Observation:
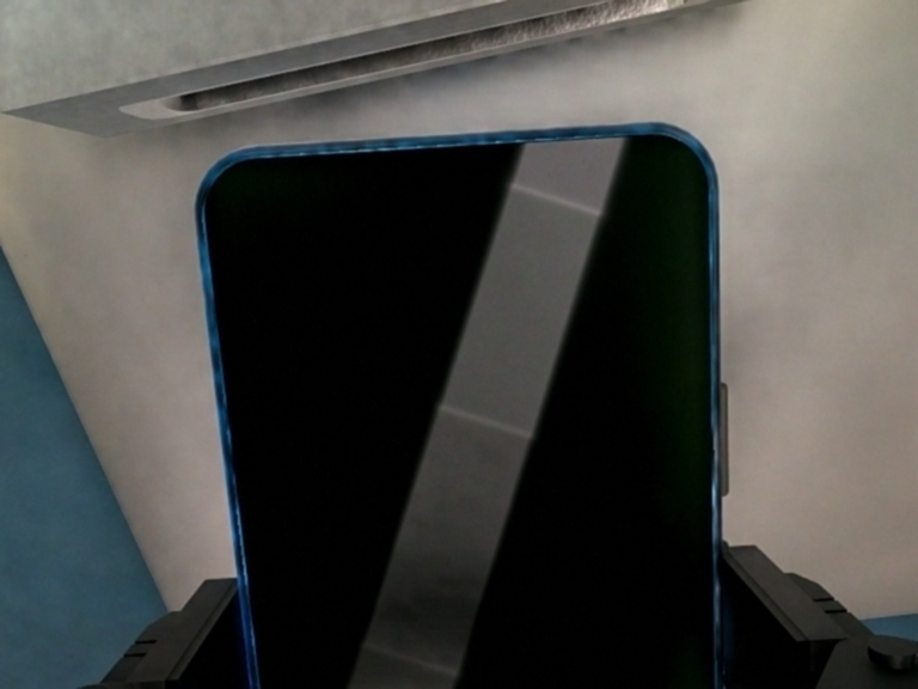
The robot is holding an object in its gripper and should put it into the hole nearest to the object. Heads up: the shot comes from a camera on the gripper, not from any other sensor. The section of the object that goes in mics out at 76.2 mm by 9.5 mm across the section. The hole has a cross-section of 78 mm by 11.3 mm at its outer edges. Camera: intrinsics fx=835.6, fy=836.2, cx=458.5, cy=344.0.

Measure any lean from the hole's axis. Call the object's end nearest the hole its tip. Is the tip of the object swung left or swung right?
It's swung right.
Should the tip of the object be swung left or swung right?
It should be swung left.
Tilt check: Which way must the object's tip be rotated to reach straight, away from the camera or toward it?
The tip must be rotated 3.5° away from the camera.
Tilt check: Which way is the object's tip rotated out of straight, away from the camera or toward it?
The tip is rotated 3.5° toward the camera.
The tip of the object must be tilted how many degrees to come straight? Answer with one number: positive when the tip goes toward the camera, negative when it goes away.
-3.5°
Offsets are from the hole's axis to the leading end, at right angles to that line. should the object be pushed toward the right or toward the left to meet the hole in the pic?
toward the left
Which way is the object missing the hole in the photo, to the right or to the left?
It's missing it to the right.
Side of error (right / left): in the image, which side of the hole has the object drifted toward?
Right
